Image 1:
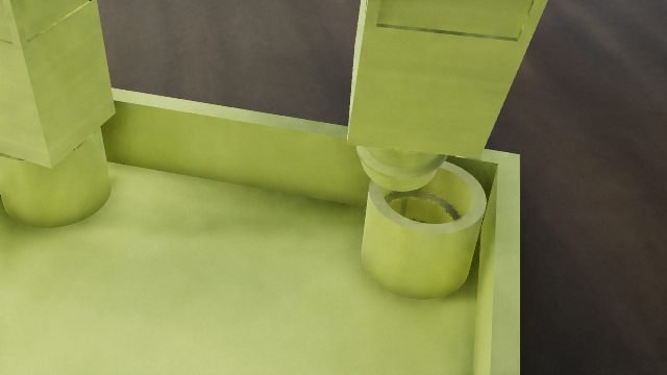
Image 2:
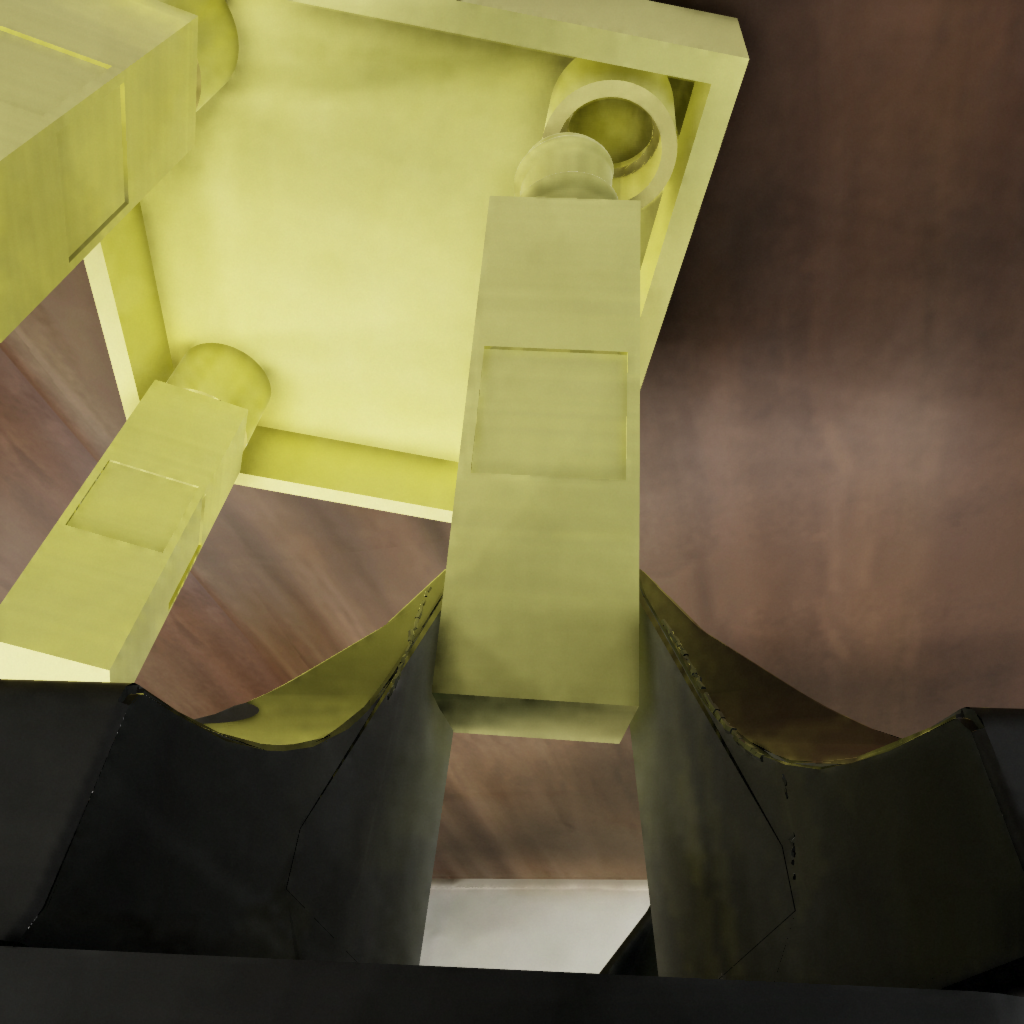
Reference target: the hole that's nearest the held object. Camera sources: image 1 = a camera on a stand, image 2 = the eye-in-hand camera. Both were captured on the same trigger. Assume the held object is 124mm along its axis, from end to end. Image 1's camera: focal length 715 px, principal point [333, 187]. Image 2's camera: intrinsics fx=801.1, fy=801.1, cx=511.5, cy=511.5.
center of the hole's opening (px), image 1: [427, 192]
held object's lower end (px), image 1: [399, 159]
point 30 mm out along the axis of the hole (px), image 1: [444, 99]
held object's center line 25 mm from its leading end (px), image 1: [414, 99]
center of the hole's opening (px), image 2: [608, 153]
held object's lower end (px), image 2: [568, 168]
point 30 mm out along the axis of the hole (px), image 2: [604, 211]
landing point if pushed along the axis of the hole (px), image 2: [570, 150]
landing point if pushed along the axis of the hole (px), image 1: [394, 189]

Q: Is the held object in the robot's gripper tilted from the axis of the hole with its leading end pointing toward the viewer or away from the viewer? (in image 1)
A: away

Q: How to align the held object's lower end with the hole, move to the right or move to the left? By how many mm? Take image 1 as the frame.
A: 8.8 mm right

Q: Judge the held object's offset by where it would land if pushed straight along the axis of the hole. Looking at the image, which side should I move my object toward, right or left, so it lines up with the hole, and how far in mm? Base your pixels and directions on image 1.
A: Right, 8.8 mm

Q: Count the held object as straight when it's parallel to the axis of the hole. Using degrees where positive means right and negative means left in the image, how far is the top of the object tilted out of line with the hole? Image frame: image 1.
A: 4.1°
